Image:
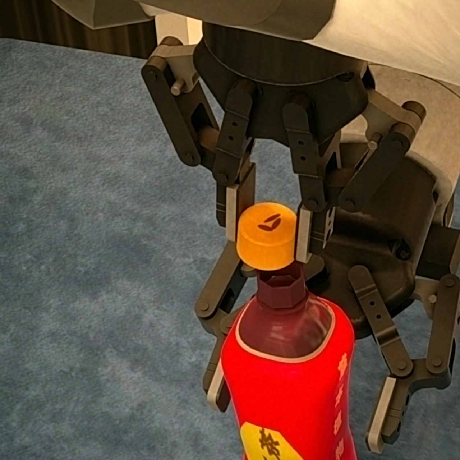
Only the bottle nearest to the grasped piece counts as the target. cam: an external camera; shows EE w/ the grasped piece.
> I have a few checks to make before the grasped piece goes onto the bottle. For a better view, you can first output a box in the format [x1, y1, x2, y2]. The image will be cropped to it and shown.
[190, 190, 330, 330]
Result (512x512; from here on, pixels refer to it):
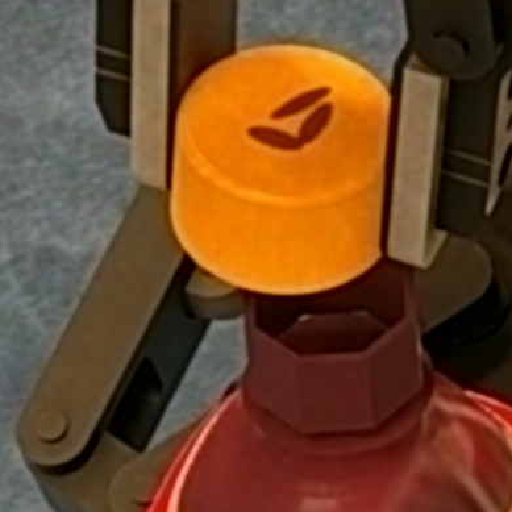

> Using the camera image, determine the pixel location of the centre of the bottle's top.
[329, 298]

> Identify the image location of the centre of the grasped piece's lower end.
[283, 213]

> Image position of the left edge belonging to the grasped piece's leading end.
[171, 216]

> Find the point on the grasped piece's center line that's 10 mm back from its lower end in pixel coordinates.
[286, 161]

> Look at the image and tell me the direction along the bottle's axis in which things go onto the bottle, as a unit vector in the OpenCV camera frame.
[0.09, 0.70, 0.71]

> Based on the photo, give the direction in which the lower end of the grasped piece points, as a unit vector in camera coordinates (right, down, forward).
[-0.03, 0.70, 0.71]

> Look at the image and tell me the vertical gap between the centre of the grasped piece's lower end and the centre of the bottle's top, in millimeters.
11.6

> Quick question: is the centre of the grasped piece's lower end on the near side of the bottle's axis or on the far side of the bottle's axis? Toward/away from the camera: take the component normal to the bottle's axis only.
Far side

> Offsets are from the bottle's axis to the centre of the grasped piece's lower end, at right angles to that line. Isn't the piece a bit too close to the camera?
No

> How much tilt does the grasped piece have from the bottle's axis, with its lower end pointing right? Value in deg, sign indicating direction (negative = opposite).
-6.7

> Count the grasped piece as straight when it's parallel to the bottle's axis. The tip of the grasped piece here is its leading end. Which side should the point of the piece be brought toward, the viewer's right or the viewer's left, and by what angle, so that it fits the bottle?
The viewer's right, 6.7°

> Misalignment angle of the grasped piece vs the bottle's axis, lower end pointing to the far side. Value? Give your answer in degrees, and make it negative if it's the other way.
0.5
